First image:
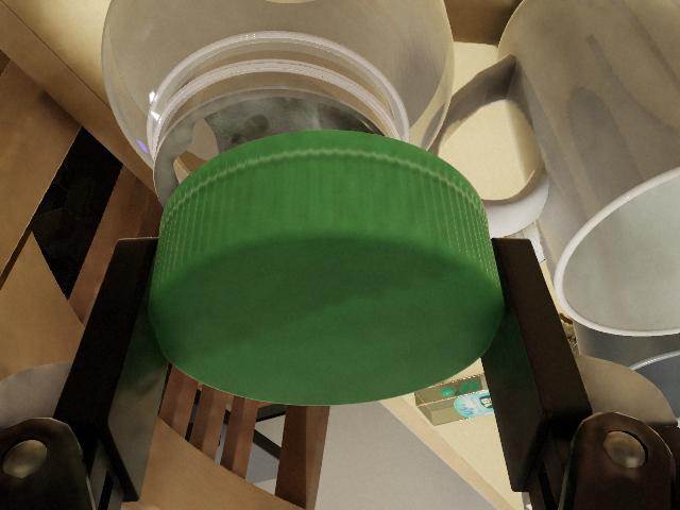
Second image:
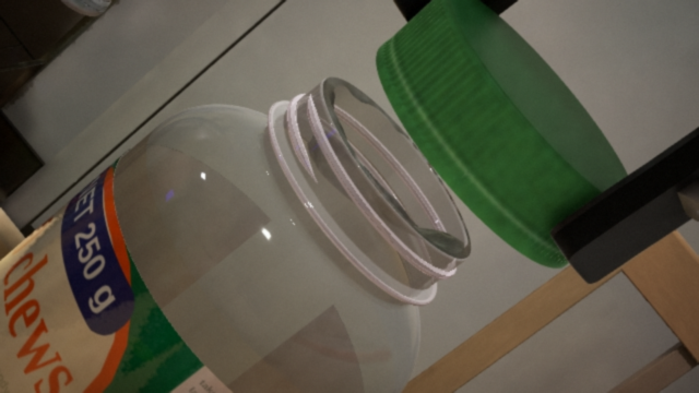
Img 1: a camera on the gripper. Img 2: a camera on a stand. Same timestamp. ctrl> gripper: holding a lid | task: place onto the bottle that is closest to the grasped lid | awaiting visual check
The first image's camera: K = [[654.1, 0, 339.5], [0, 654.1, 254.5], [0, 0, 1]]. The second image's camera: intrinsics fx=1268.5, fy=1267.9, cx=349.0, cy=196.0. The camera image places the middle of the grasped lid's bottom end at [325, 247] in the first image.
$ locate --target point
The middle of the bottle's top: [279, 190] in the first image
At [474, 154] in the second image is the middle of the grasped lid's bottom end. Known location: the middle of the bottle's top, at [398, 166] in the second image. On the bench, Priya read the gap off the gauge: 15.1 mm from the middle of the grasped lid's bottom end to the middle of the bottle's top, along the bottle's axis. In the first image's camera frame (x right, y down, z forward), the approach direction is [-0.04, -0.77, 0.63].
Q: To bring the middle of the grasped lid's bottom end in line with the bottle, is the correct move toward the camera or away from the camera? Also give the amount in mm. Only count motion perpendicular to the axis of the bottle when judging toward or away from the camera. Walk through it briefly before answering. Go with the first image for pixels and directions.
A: The first image: leading end at [325, 247], bottle at [279, 190]
The second image: leading end at [474, 154], bottle at [398, 166]
Let g be the gap along the axis, d the offset away from the first image's camera, and s the offset to the right in the first image
s ≈ 8.6 mm
In the first image it looks 10.1 mm out along the axis: 0.71 g + 0.71 d - 0.03 s = 10.1
In the second image it looks 13.6 mm out along the axis: 0.97 g - 0.22 d - 0.12 s = 13.6
Solving: g = 15.0 mm, d = -0.4 mm
So: away, 0.4 mm

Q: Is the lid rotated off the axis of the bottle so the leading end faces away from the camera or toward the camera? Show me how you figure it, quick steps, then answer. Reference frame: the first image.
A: If it were straight, the lid would be seen about 50° from end-on
It's seen about 54° from end-on
Its tail end leans 54 - 50 = 4° away from the camera, so its leading end points toward the camera
So: toward
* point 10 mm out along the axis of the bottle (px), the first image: [278, 227]
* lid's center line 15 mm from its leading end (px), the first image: [326, 318]
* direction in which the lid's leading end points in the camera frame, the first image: [-0.03, -0.81, 0.58]
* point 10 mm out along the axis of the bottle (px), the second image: [435, 137]
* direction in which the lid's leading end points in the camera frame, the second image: [-0.71, 0.61, 0.34]
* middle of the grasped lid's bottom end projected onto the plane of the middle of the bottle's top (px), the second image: [417, 198]
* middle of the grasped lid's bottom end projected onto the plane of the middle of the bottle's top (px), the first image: [323, 188]

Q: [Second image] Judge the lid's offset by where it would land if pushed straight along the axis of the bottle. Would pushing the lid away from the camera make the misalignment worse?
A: No

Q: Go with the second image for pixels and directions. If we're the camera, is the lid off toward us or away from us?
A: toward us

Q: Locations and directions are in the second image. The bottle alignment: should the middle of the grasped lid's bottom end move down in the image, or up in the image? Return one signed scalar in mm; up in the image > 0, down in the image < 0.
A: 7.7

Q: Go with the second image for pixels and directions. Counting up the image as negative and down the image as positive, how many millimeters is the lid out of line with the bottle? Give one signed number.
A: +7.7 mm

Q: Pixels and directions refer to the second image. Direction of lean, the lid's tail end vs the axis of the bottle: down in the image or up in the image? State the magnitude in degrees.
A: up, 2 degrees

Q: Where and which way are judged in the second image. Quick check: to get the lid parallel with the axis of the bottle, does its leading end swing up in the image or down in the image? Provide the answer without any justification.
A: up
